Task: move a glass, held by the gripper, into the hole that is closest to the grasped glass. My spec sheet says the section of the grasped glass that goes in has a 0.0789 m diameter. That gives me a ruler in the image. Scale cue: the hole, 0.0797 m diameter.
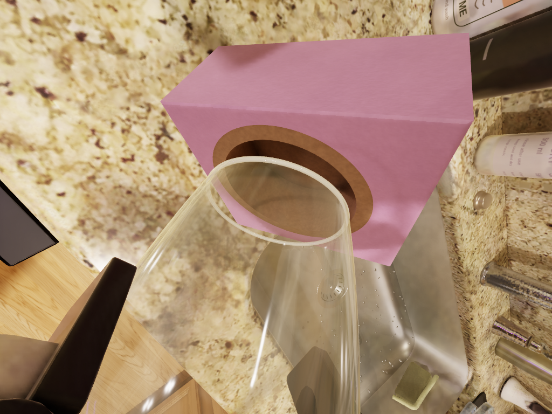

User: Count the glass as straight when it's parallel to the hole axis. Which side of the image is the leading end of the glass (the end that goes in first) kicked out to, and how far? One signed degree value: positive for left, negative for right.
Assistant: 7°
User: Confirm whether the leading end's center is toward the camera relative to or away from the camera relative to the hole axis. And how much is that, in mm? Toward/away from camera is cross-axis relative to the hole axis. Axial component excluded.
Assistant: Toward, 16.8 mm
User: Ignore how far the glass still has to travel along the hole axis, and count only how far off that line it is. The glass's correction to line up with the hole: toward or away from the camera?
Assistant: Away
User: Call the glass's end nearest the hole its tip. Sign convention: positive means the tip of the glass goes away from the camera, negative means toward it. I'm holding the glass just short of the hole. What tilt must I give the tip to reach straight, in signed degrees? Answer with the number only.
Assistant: -4
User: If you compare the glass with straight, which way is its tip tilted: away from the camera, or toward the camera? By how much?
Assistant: Away from the camera, 4 degrees
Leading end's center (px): [275, 209]
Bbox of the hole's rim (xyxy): [225, 140, 355, 231]
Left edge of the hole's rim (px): [224, 166]
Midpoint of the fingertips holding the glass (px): [224, 313]
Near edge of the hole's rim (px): [307, 150]
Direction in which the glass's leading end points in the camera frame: [0.25, -0.81, 0.54]
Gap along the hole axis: 20.8 mm
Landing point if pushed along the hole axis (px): [290, 177]
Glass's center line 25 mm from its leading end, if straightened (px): [253, 255]
